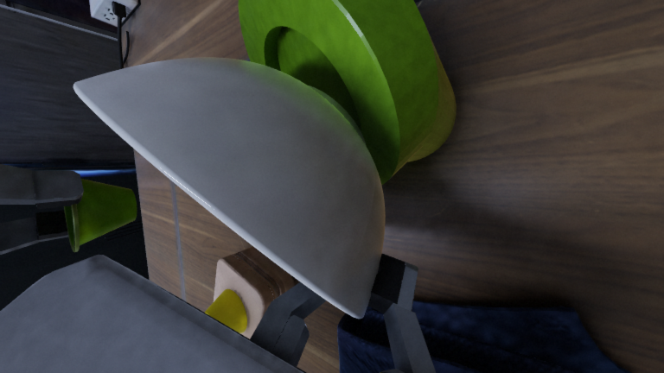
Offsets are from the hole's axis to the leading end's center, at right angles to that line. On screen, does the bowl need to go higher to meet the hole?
Yes

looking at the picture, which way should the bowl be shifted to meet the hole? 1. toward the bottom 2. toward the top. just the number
2

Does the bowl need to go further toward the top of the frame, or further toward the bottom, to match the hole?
Further toward the top

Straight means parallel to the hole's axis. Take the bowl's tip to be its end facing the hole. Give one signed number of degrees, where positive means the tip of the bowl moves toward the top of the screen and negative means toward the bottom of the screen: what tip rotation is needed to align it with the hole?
-8

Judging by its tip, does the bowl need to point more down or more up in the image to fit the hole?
down

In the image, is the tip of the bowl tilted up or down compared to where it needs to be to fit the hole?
up

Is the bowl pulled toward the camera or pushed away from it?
pulled

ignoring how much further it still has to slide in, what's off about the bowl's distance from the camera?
it's too close

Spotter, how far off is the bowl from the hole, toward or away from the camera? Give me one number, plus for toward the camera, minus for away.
+8 mm

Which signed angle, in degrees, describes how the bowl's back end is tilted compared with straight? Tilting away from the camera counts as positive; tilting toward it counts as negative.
-3°
